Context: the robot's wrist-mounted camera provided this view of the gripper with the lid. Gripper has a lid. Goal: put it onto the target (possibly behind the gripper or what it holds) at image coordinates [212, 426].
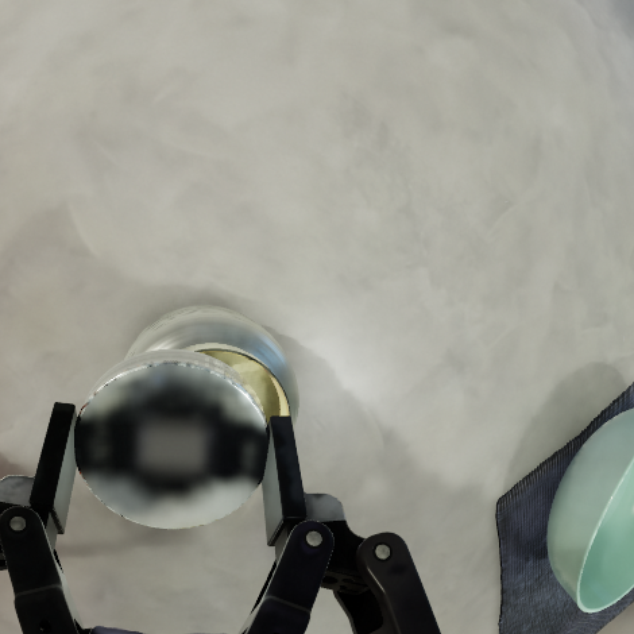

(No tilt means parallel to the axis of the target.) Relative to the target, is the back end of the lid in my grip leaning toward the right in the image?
No

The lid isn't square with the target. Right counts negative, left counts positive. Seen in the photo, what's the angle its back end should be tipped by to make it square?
-2°

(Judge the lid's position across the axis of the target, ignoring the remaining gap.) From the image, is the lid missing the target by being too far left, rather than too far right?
Yes

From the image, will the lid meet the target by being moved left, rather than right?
No

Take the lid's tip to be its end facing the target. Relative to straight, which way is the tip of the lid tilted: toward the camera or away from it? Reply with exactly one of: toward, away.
toward

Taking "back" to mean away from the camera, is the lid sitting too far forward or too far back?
too far forward
